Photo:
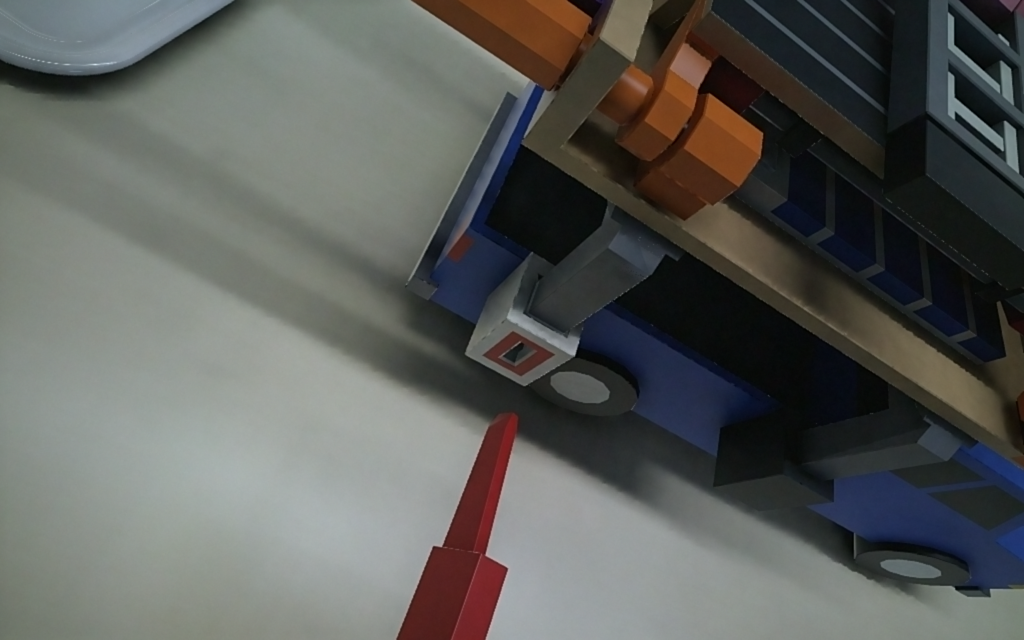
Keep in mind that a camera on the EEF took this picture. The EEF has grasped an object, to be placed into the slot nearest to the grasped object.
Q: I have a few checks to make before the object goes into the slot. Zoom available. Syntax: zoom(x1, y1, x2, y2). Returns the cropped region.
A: zoom(410, 280, 660, 530)
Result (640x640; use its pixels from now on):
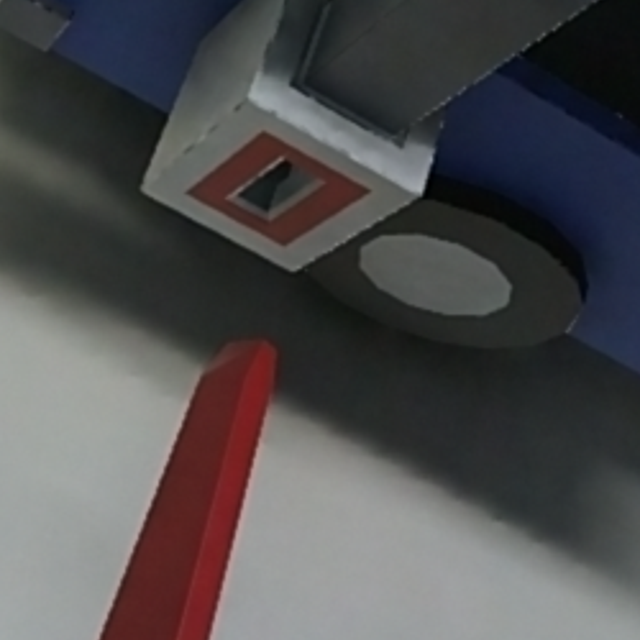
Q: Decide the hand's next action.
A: Turn the object 18.2° counterclockwise, as seen from its tail end. Shift the object 3.3 mm left and 2.7 mm to the far side. Then guide it straight in.
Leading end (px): (251, 345)
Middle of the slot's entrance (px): (274, 191)
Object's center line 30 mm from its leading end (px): (146, 626)
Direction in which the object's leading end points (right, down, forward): [0.32, -0.80, 0.51]
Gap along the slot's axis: 19.6 mm
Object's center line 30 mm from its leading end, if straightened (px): (149, 626)
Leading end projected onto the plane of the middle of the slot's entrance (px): (306, 191)
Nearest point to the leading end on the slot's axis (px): (217, 343)
